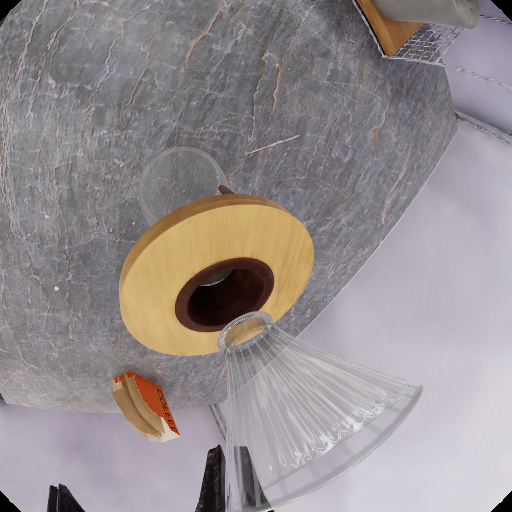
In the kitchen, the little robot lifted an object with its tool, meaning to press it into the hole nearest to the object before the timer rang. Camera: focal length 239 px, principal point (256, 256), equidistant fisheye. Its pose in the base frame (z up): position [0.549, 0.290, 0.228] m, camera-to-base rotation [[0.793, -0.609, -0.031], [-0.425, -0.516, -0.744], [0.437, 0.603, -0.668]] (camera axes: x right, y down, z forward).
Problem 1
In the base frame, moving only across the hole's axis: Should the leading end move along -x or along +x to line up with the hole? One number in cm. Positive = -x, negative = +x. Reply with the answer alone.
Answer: -0.1
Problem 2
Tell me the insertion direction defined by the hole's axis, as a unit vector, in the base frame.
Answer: [0.00, 0.00, -1.00]
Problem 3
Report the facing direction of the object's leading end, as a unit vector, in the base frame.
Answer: [-0.06, -0.02, -1.00]
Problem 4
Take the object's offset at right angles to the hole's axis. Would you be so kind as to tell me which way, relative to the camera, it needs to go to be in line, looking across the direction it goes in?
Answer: Toward the camera
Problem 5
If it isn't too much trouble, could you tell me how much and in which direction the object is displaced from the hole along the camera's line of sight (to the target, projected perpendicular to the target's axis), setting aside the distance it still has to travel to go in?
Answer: 5 mm away from the camera
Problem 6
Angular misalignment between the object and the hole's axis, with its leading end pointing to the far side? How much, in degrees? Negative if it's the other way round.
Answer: 2
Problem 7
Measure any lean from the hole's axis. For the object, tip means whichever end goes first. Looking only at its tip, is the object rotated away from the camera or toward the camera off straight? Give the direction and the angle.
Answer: Away from the camera, 2°
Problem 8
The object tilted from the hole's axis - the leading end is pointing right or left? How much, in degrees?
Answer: 3° left
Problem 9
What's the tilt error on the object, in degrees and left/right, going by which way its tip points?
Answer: 3° left
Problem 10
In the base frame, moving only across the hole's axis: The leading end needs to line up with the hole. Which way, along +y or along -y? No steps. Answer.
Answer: +y
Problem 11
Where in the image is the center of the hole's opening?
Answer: (227, 300)
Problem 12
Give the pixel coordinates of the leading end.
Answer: (244, 331)
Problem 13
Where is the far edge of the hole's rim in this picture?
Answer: (237, 319)
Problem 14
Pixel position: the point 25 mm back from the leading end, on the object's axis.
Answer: (267, 368)
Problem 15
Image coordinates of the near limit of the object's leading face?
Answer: (236, 316)
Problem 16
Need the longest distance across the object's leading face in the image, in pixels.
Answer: 61
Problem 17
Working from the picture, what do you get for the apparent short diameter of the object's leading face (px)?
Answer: 31
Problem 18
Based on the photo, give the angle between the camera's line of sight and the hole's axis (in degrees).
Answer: 54
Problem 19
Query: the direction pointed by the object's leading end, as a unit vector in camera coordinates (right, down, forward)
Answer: [-0.47, -0.55, 0.69]
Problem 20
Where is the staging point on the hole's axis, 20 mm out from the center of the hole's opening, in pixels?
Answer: (241, 327)
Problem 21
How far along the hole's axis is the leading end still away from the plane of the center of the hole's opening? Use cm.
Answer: 2.1 cm
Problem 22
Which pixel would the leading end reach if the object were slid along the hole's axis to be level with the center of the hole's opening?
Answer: (230, 304)
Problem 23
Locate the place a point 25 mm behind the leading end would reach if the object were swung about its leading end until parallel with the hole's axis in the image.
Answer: (265, 370)
